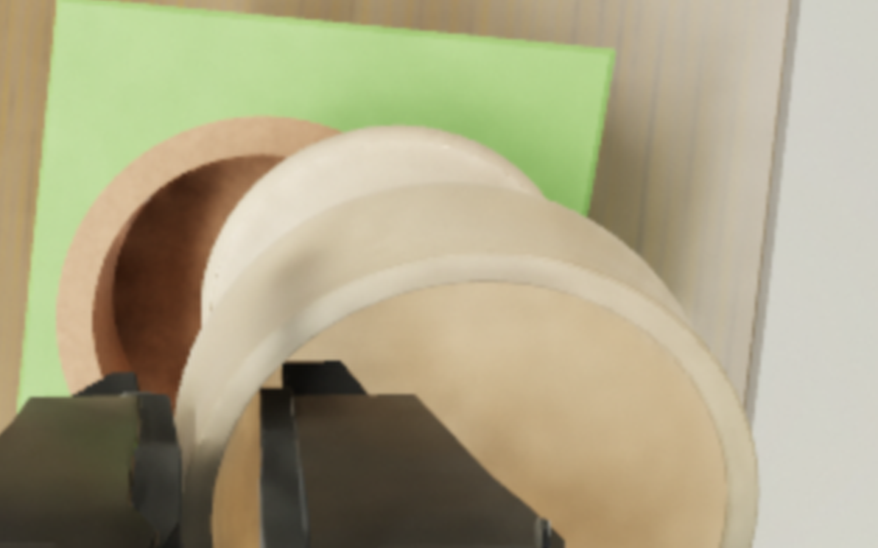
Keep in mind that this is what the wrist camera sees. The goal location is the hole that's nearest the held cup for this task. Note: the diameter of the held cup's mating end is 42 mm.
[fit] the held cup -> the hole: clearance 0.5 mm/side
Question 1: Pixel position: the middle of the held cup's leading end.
(384, 305)

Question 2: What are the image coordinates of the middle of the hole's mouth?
(257, 323)

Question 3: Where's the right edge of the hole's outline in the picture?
(426, 326)

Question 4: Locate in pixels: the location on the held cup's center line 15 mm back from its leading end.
(401, 351)

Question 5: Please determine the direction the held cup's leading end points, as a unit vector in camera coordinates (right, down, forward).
[0.08, -0.40, 0.91]

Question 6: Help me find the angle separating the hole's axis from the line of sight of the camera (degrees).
8 degrees

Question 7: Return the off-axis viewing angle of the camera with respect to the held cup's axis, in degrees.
20 degrees

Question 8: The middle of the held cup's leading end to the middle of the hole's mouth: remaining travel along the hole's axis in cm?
Unclear when looking along the axis: roughly 1.30 to 3.50 cm. A look from the side would settle it.

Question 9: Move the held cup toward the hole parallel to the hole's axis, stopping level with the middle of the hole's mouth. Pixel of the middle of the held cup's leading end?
(373, 285)

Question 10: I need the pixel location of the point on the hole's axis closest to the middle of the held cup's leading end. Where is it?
(255, 347)

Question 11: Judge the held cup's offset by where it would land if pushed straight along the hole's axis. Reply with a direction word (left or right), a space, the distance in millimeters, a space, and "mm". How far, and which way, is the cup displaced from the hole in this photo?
right 14.6 mm

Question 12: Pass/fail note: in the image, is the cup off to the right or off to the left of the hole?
Off to the right

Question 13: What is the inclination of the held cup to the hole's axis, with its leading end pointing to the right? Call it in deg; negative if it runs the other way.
-3

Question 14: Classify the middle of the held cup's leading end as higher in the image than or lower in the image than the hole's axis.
higher

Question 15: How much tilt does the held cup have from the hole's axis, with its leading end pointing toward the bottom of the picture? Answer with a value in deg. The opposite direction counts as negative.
-12

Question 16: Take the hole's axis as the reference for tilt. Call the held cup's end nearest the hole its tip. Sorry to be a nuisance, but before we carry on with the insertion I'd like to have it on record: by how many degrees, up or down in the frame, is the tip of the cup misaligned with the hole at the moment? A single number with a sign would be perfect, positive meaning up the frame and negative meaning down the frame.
+12°
